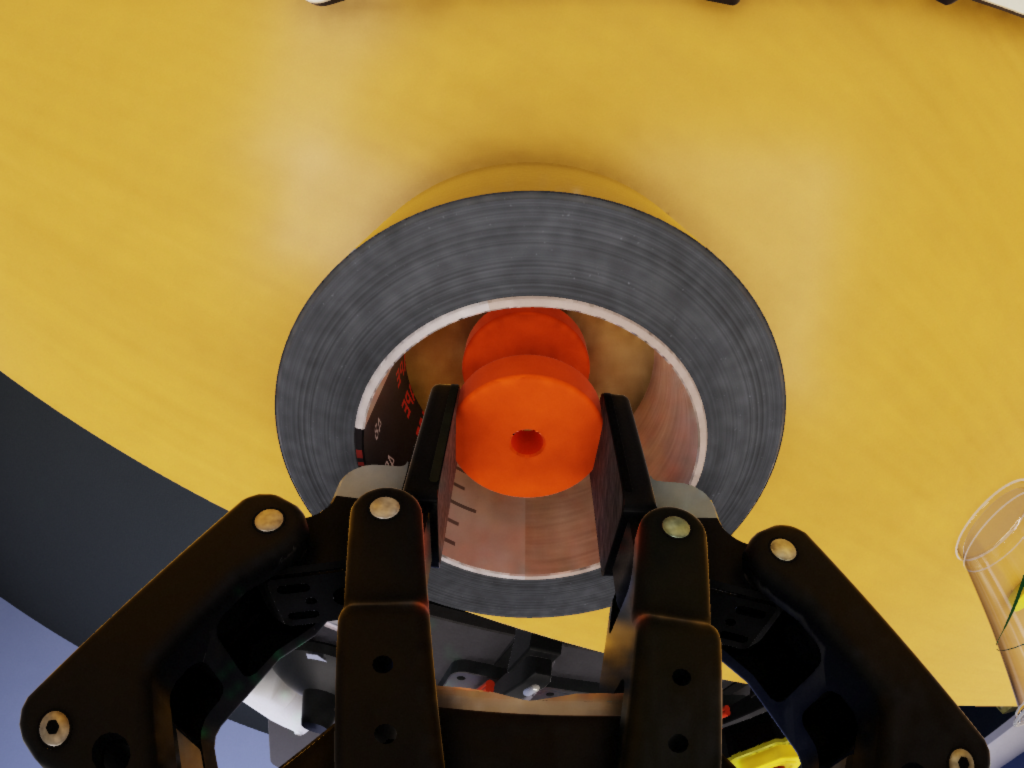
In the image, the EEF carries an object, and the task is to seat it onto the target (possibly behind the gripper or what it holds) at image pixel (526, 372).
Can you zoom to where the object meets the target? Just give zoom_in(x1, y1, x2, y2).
zoom_in(360, 280, 610, 530)
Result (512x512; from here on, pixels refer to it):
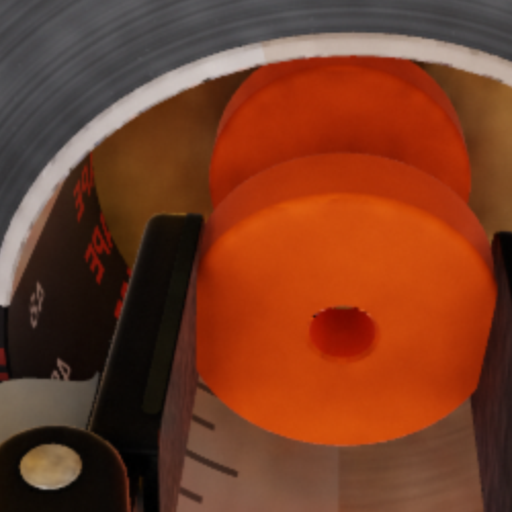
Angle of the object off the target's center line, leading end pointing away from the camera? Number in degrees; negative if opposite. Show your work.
If it were straight, the object would be seen about 34° from end-on
It's seen about 36° from end-on
Its rear end leans 36 - 34 = 2° farther from the camera, so its leading end points closer to the camera
=> -2
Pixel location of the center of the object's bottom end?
[343, 281]
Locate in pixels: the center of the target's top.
[340, 189]
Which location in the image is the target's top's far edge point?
[340, 298]
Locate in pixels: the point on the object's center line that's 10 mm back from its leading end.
[342, 335]
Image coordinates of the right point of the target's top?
[472, 188]
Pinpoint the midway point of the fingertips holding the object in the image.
[342, 290]
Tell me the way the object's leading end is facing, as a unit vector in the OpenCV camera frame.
[0.03, -0.54, 0.84]
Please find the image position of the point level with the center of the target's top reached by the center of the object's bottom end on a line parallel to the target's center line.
[342, 189]
